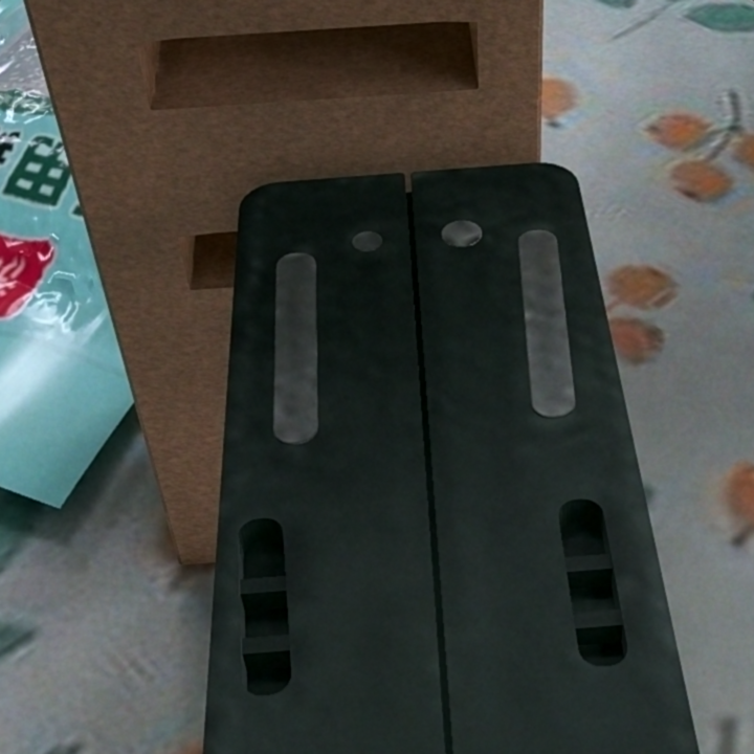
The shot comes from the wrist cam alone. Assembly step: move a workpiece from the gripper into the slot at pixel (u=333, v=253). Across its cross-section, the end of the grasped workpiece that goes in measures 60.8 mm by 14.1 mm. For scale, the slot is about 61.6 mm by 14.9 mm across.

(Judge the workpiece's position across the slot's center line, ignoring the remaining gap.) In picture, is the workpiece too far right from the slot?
Yes

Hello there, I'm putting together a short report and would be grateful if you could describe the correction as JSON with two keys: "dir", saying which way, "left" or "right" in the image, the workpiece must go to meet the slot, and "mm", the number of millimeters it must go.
{"dir": "left", "mm": 15.3}

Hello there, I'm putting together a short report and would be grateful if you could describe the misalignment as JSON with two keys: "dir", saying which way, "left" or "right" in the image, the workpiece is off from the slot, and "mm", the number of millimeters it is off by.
{"dir": "right", "mm": 15.3}

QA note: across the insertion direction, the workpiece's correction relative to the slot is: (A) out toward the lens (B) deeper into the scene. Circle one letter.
B

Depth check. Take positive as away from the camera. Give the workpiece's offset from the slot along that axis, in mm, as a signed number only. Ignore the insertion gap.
-26.1

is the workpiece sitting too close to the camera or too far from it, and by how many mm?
too close to the camera, 26.1 mm
